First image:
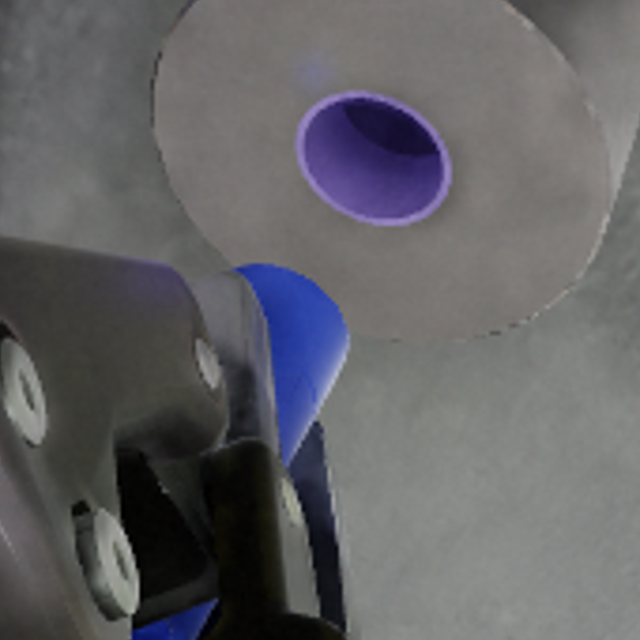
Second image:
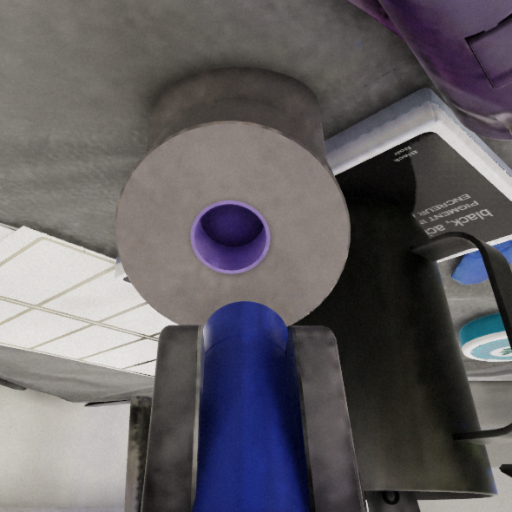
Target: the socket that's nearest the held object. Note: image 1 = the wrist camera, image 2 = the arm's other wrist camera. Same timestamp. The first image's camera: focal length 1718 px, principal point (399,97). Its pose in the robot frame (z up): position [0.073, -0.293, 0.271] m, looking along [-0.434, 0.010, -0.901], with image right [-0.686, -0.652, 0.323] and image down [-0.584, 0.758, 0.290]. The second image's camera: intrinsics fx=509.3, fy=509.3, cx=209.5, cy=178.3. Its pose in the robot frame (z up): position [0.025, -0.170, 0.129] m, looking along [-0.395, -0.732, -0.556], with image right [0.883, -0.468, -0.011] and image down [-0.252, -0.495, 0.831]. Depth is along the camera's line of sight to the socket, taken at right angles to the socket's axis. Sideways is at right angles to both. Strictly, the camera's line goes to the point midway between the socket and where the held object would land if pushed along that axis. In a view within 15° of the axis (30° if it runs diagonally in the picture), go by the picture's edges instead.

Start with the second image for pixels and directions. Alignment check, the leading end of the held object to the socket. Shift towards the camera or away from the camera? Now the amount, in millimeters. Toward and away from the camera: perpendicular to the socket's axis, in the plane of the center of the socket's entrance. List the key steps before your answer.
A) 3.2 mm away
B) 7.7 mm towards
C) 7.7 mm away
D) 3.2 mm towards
The second image: leading end at (245,338), socket at (230,238)
The first image: leading end at (278,323), socket at (372,160)
Let g be the gap along the axis, d the offset away from the second image's camera, and s the offset to the right in the second image
s ≈ 5.1 mm
In the second image it looks 19.3 mm out along the axis: 0.41 g + 0.91 d - 0.04 s = 19.3
In the first image it looks 21.3 mm out along the axis: 0.64 g - 0.49 d - 0.59 s = 21.3
Solving: g = 40.4 mm, d = 3.2 mm
Answer: D
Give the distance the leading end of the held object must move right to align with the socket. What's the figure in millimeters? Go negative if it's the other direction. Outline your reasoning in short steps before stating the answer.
Leading end at (245,338), socket at (230,238)
Gap along the axis ≈ 40.4 mm
Pushed straight in, it lands at (248,249)
Its miss has a component of 18.8 px right
Scale that way ≈ 3.67 px/mm
Offset = 18.8 / 3.67 = 5.1 mm
Answer: -5.1
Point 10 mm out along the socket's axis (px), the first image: (349,203)
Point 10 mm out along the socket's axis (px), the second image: (228,254)
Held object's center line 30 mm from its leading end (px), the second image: (247,464)
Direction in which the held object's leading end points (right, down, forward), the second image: [0.06, -0.30, 0.95]
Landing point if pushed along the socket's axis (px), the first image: (382,126)
